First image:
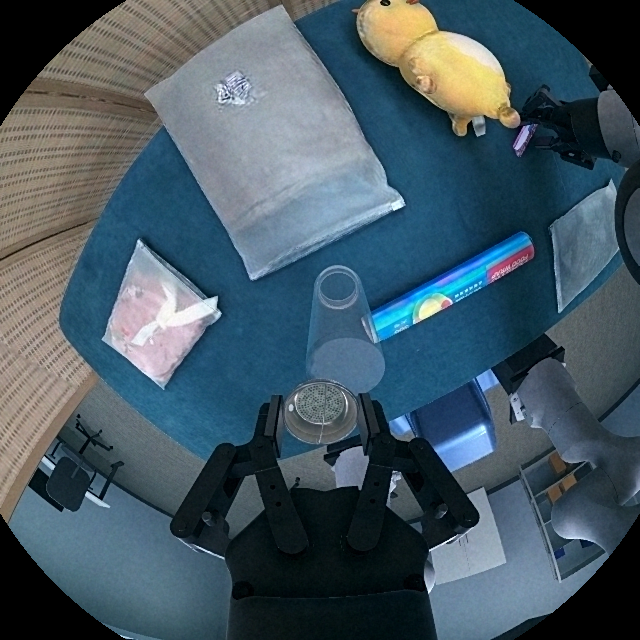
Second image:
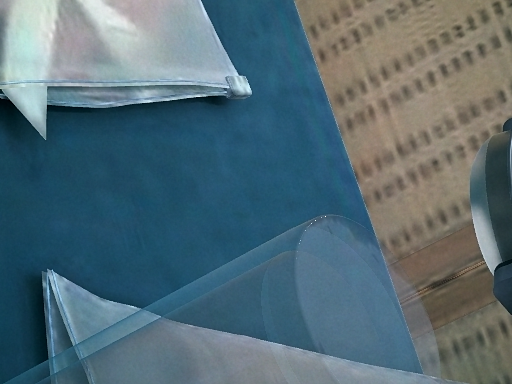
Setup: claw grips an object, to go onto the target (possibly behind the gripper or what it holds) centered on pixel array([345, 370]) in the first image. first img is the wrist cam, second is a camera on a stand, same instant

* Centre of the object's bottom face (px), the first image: [320, 404]
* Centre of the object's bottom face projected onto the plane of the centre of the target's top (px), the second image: [381, 274]
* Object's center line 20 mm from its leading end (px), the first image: [321, 420]
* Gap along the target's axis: 39.1 mm
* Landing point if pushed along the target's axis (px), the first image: [321, 368]
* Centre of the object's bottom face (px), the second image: [490, 220]

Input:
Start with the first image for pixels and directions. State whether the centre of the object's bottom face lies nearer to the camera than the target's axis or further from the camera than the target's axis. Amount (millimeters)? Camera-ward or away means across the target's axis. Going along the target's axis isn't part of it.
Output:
3.9 mm nearer

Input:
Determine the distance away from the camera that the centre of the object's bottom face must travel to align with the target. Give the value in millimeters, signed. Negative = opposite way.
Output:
3.9
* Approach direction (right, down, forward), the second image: [-0.75, 0.42, 0.52]

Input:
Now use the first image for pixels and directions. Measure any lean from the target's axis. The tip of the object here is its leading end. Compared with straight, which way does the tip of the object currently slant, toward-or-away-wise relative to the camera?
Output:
Away from the camera

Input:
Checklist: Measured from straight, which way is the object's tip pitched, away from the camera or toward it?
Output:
The tip is pitched 16° away from the camera.
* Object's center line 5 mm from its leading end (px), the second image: [507, 216]

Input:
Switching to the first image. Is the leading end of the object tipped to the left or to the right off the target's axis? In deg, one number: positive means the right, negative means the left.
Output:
-4
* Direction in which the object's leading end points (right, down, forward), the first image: [-0.03, -0.23, 0.97]
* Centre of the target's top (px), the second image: [371, 319]
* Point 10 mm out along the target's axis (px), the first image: [346, 379]

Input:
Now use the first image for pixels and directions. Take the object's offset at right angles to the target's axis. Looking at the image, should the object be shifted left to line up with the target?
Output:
No

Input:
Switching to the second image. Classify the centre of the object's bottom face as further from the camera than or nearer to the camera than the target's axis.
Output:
Further

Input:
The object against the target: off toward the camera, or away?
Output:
away
